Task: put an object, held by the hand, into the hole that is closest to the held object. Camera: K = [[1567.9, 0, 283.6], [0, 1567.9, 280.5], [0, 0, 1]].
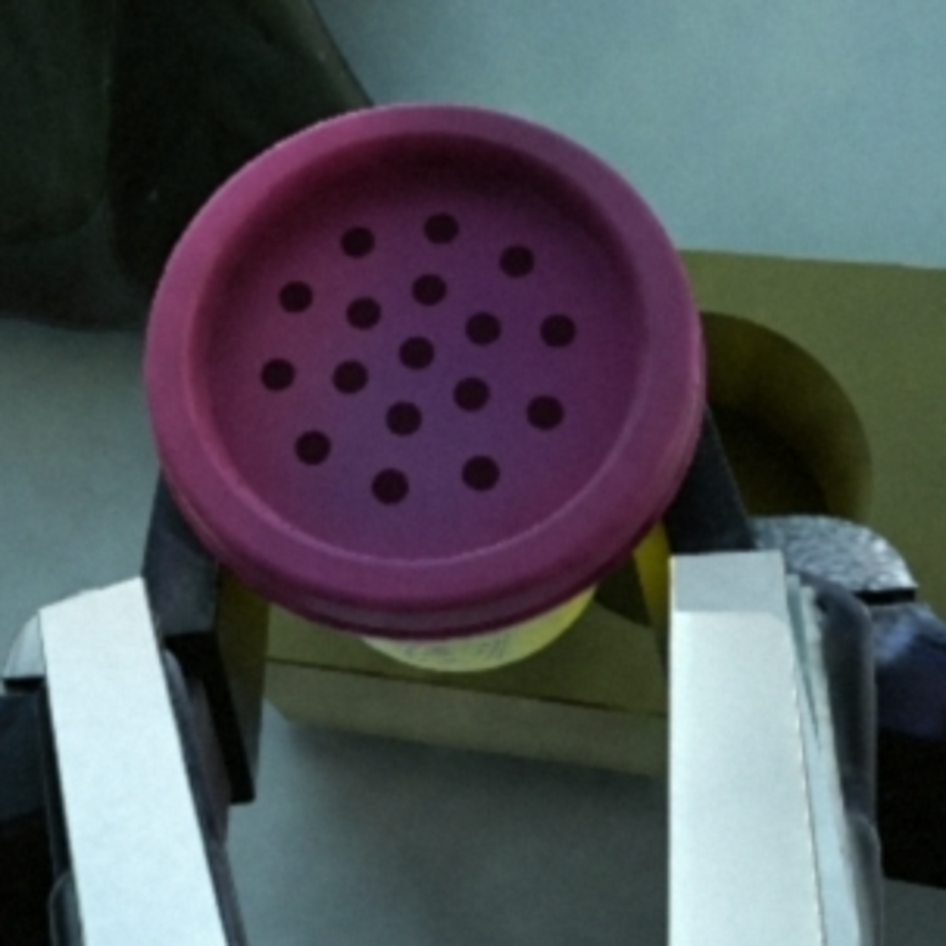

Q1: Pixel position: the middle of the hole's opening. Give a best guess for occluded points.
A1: (693, 466)

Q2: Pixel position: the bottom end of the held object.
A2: (456, 518)

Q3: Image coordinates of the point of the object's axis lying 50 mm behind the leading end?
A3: (417, 356)

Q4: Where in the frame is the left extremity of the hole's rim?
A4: (521, 465)

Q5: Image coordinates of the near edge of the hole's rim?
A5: (701, 637)

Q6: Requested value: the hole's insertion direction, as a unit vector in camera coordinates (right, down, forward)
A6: [0.17, 0.42, 0.89]

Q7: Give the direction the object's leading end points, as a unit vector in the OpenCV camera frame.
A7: [0.17, 0.43, 0.89]

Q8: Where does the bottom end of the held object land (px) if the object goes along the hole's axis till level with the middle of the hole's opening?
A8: (463, 547)

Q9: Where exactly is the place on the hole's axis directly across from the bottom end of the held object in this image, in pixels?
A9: (700, 432)

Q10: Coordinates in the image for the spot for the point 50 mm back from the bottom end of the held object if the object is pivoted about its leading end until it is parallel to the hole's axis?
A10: (415, 366)

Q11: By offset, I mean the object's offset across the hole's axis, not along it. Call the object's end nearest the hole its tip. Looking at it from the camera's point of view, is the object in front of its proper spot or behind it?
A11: front

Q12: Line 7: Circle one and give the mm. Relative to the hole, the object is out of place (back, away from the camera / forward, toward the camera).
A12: Forward, toward the camera, 11.0 mm

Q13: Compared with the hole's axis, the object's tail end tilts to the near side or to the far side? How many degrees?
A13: far side, 1°

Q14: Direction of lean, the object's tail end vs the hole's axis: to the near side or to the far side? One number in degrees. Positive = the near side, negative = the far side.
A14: -1

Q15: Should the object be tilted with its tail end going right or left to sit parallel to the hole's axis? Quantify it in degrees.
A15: 0°
